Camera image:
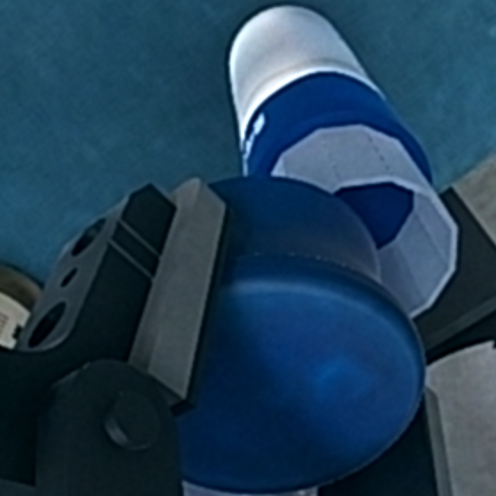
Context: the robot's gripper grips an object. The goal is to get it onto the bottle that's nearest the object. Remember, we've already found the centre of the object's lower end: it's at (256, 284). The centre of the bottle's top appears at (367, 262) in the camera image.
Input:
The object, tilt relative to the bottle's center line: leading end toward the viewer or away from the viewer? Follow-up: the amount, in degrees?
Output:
toward, 1°
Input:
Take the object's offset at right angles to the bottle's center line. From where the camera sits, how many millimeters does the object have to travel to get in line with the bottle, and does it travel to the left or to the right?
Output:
22.1 mm, to the right
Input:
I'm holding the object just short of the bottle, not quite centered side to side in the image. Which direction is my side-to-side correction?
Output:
Rightward.
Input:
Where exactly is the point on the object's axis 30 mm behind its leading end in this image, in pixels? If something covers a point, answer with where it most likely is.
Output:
(267, 397)
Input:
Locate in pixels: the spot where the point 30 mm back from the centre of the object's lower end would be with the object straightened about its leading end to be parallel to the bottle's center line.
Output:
(268, 395)
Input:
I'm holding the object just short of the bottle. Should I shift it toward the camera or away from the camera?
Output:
I should shift it away from the camera.
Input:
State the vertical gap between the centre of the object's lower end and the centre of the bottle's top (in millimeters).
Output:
8.6 mm
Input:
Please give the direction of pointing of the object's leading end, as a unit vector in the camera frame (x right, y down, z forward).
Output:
[-0.05, -0.33, 0.94]
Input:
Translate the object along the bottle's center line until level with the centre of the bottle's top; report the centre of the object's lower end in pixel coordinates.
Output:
(254, 260)
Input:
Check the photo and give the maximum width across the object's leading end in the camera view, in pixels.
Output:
246 px
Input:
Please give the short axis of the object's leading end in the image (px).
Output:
200 px
